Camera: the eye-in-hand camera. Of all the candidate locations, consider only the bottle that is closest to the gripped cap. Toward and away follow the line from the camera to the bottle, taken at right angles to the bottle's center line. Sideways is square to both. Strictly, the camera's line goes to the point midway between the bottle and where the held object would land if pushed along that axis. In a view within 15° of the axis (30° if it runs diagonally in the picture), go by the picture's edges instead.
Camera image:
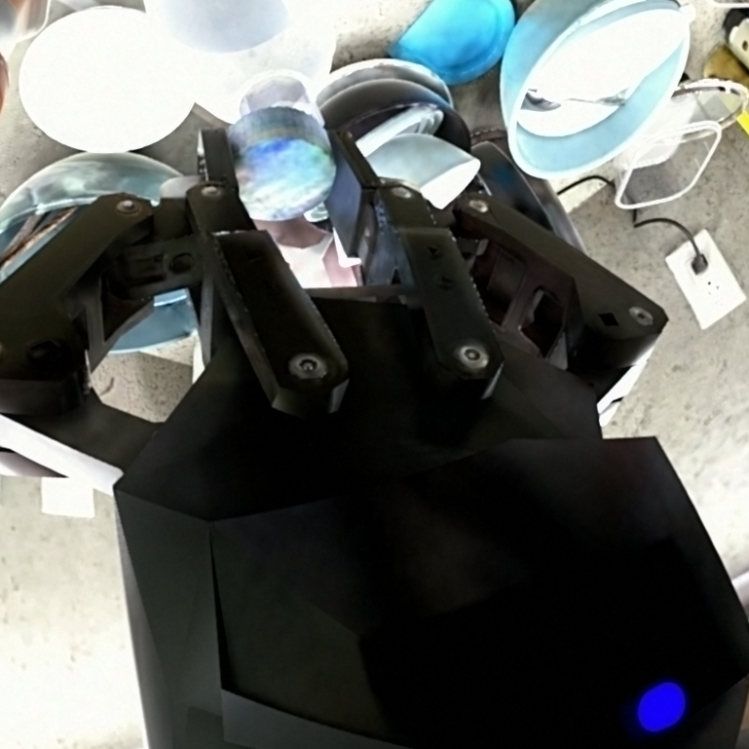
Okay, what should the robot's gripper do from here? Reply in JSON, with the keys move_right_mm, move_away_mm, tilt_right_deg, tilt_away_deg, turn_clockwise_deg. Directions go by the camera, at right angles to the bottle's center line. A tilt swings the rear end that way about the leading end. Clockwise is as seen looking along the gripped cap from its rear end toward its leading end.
{"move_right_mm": 4.9, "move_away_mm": 11.1, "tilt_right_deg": 4, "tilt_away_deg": 6, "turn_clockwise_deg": 0}
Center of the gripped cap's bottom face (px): (273, 150)
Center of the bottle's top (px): (284, 132)
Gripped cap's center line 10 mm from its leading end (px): (278, 172)
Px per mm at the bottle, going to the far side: 2.1
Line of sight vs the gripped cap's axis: 41 degrees
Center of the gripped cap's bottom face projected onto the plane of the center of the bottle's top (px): (262, 113)
